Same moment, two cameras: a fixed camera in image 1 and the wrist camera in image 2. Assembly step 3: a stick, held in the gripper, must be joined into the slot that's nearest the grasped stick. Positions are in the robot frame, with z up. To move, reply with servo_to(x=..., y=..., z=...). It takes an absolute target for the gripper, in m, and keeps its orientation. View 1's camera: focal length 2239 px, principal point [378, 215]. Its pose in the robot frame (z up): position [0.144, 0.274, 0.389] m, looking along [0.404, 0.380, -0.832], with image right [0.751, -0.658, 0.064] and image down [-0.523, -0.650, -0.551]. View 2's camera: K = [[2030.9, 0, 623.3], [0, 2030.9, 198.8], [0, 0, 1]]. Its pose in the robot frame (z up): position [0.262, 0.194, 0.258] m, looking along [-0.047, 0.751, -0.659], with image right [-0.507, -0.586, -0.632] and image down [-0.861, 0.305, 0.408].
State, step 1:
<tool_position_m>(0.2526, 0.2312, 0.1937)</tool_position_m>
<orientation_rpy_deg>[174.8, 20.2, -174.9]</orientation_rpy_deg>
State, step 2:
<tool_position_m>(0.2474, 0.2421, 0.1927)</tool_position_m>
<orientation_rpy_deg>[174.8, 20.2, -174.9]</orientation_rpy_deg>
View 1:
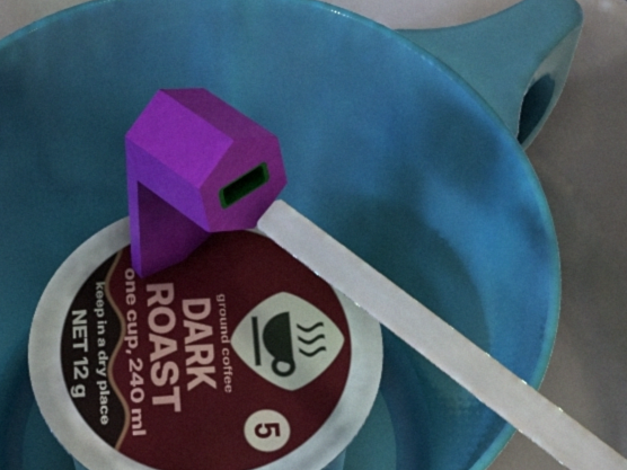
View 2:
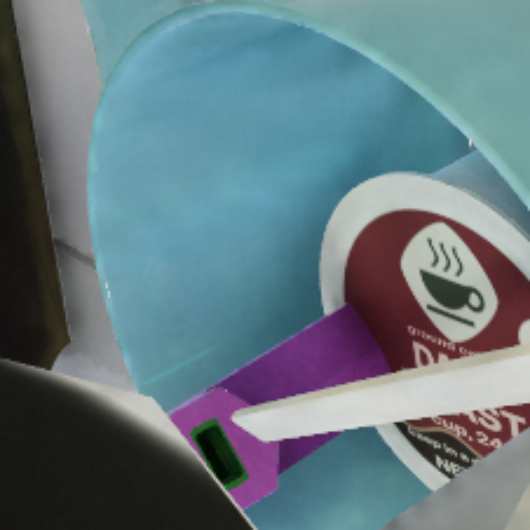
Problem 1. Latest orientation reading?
[174.8, 20.2, -174.9]
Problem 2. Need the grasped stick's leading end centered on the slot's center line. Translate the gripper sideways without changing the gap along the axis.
servo_to(x=0.2464, y=0.2435, z=0.1966)
